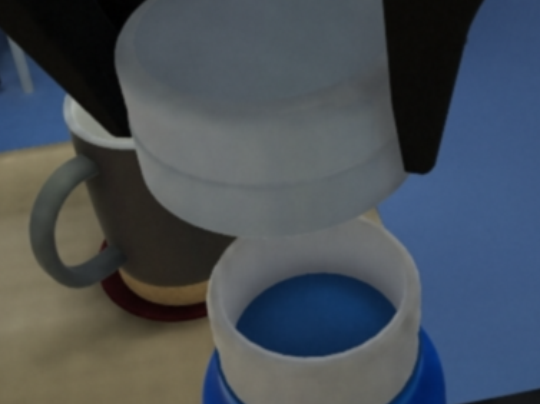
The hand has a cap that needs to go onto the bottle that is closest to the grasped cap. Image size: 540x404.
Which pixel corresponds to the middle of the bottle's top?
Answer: (312,279)
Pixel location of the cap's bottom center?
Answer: (281,138)
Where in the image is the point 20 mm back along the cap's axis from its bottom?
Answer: (265,21)
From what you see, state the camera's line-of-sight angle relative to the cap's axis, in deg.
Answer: 51°
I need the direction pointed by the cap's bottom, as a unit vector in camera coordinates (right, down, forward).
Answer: [0.09, 0.80, 0.60]
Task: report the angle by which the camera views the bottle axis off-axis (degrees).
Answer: 42°
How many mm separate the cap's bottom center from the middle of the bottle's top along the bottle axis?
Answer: 29 mm
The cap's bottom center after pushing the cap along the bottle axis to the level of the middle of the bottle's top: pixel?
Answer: (296,272)
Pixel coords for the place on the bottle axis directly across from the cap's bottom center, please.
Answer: (298,145)
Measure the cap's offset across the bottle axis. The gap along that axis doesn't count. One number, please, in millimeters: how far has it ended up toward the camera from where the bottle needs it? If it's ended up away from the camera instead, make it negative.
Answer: -2 mm
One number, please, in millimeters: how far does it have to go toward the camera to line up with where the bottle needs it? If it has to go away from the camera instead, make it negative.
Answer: +2 mm
